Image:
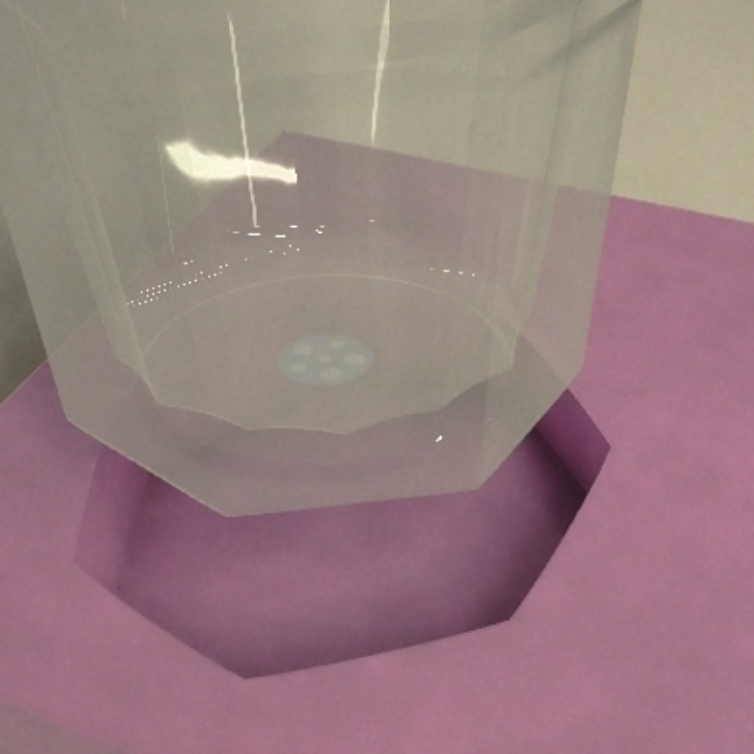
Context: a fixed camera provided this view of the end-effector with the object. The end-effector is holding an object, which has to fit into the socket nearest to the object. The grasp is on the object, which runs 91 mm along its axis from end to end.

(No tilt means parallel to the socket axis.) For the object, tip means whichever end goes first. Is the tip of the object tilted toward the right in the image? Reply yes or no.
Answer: no

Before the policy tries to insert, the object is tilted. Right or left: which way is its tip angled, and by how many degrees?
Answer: Left, 7 degrees

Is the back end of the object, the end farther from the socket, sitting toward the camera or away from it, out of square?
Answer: Away from it

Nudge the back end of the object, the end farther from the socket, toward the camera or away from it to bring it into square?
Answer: Toward the camera

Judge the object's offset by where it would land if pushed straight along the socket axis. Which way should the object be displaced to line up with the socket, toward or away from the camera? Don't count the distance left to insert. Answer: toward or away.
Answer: toward
